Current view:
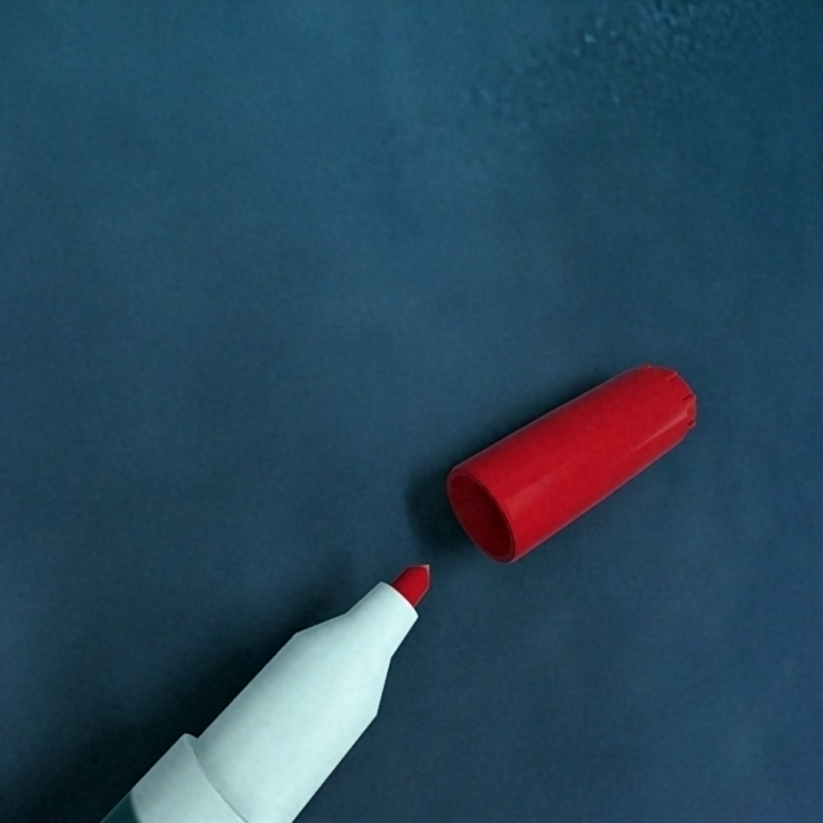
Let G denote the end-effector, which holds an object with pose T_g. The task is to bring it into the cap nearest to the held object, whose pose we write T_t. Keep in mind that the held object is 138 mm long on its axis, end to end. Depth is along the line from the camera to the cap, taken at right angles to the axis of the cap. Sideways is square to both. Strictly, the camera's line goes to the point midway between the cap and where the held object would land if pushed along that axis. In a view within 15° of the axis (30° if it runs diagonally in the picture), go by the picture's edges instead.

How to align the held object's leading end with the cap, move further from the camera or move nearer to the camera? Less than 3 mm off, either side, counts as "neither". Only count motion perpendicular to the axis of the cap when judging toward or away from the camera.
Further

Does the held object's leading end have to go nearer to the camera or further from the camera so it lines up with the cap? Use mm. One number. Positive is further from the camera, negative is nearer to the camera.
4

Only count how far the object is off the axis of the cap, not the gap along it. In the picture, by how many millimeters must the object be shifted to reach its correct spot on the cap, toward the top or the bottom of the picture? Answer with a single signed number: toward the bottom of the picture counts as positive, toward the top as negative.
-2 mm

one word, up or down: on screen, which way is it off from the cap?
down

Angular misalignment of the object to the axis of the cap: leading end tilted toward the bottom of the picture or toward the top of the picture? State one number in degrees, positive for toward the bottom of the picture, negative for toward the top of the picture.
-15

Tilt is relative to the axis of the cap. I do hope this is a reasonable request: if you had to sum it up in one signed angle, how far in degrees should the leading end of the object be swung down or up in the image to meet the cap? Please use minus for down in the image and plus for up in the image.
-15°
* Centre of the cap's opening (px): (479, 516)
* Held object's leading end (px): (429, 564)
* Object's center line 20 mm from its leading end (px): (326, 683)
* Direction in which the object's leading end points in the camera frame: [0.65, -0.62, 0.44]
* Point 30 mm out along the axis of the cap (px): (308, 625)
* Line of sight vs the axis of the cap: 66 degrees
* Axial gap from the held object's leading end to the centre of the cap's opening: 12 mm
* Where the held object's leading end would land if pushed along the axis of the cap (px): (495, 520)
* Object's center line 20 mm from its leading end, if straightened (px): (301, 647)
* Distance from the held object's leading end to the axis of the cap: 5 mm
